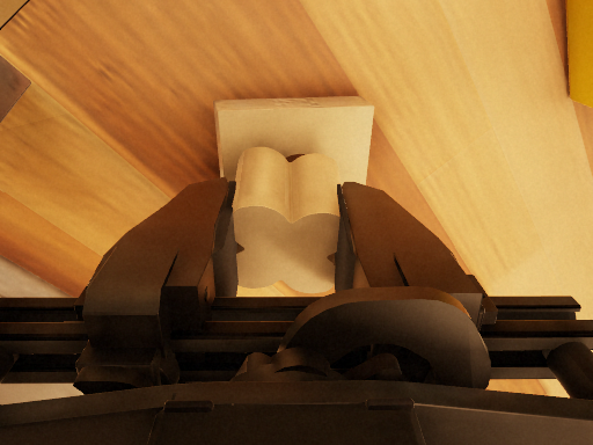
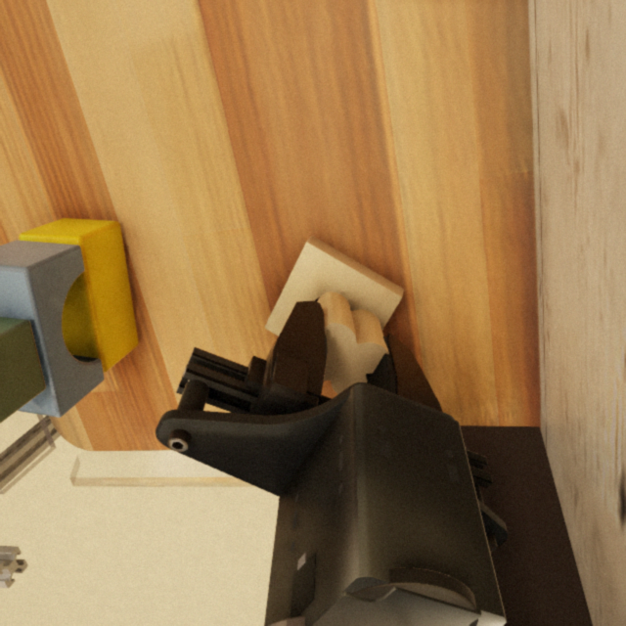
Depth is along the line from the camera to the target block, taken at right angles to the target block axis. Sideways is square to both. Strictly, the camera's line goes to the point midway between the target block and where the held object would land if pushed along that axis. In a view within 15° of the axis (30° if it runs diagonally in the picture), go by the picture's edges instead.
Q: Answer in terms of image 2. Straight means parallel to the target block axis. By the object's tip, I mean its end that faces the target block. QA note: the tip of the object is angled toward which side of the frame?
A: Left
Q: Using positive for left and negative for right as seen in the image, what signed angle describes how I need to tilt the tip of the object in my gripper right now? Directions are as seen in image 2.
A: -14.5°
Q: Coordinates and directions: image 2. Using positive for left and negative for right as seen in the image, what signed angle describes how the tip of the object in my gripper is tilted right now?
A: 14.5°
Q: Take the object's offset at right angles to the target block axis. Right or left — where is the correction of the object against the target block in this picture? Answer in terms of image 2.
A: Left
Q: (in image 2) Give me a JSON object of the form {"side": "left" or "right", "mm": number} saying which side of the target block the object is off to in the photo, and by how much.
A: {"side": "right", "mm": 5}
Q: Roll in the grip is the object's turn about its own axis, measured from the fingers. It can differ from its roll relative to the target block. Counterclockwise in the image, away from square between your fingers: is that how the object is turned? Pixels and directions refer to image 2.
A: No
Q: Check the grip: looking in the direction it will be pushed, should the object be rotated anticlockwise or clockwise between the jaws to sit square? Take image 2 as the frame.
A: It should be rotated anticlockwise between the jaws.
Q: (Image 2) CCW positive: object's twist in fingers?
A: -7.2°
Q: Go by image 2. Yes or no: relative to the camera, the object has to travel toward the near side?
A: Yes
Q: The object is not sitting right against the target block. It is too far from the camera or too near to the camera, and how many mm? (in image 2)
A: Too far from the camera, by 1 mm.
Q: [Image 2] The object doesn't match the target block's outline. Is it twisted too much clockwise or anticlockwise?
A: clockwise
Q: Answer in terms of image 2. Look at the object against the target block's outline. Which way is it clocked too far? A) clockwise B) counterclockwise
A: A
